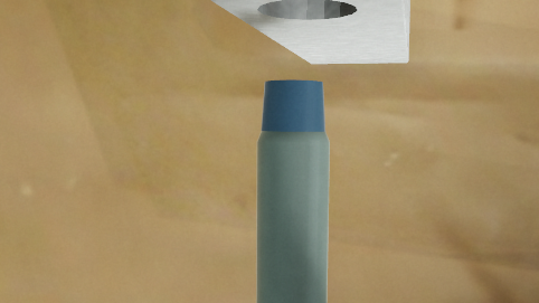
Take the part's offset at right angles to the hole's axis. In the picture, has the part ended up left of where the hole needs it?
Yes
